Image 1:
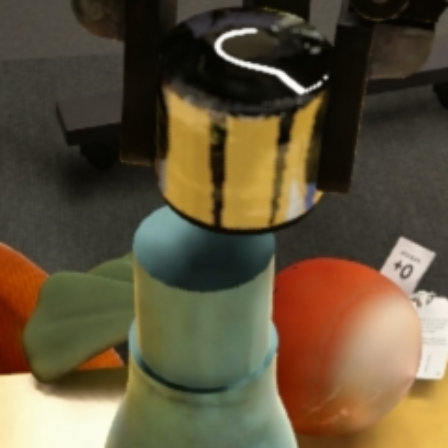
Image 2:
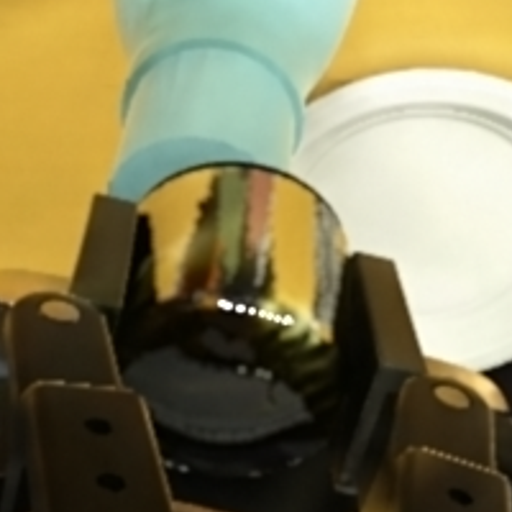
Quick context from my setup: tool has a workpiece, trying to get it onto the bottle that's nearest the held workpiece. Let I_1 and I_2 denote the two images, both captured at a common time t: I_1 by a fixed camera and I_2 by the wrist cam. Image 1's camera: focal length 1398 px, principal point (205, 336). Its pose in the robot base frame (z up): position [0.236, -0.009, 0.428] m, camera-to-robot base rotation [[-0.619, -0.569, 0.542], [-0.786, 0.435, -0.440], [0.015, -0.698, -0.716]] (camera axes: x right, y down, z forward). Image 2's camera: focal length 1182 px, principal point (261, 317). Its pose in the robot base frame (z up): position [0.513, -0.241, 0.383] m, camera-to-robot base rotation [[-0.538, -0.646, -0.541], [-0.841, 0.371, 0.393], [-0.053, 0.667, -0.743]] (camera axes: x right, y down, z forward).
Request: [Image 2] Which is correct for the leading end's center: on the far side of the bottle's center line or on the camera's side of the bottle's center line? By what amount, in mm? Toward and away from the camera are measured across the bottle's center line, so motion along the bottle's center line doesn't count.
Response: 5 mm to the camera's side
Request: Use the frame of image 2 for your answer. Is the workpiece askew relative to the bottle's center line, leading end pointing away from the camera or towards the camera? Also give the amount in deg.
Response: 0°
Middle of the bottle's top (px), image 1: (204, 242)
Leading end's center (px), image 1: (240, 181)
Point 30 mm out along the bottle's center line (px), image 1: (206, 136)
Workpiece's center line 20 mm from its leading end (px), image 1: (243, 107)
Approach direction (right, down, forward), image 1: [-0.01, 0.70, 0.72]
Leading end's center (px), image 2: (236, 250)
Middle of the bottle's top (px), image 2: (195, 214)
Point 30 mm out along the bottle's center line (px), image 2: (177, 330)
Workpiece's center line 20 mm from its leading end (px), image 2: (227, 332)
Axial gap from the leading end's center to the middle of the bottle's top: 14 mm
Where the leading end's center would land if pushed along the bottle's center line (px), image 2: (242, 199)
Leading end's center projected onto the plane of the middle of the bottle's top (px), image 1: (238, 230)
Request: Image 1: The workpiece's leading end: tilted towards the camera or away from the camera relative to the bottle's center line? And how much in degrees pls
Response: 0°
